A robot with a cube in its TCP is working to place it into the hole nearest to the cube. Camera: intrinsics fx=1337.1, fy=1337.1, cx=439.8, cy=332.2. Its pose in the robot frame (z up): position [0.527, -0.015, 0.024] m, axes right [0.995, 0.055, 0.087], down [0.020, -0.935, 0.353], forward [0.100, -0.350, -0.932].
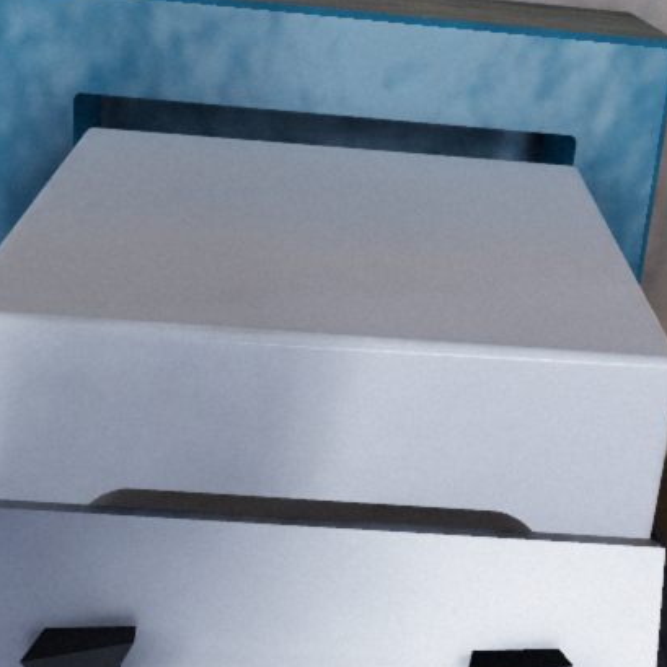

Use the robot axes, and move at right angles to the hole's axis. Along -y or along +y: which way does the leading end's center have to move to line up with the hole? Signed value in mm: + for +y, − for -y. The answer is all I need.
0
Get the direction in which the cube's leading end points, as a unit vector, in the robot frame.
[0.03, 0.04, -1.00]
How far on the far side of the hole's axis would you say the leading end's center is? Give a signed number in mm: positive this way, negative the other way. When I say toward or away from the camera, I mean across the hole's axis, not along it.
0
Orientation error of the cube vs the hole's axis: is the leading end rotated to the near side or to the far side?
near side
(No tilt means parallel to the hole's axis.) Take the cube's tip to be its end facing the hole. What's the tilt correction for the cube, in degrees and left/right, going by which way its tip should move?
2° left
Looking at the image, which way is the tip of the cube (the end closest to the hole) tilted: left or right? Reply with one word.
right
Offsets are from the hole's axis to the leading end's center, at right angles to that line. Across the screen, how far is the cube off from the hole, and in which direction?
1 mm to the right
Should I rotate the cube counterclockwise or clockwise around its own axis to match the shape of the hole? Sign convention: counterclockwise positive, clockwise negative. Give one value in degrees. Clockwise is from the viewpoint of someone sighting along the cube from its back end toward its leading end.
-1
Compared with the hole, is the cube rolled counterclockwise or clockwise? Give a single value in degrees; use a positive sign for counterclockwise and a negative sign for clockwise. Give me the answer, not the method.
+1
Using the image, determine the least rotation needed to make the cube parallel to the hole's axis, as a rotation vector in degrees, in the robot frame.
[-2, 2, 0]
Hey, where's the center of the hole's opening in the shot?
(313, 348)
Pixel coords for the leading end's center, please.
(321, 367)
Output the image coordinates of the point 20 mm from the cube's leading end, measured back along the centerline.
(316, 432)
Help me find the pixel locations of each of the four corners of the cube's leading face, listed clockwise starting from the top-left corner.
(87, 125), (577, 164), (520, 574), (89, 551)
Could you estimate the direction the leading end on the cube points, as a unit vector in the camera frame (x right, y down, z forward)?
[-0.05, -0.39, 0.92]
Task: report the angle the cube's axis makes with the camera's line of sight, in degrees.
24
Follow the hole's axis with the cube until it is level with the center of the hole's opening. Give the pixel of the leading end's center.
(321, 345)
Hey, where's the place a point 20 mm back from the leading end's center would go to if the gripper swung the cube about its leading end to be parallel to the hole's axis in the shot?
(321, 426)
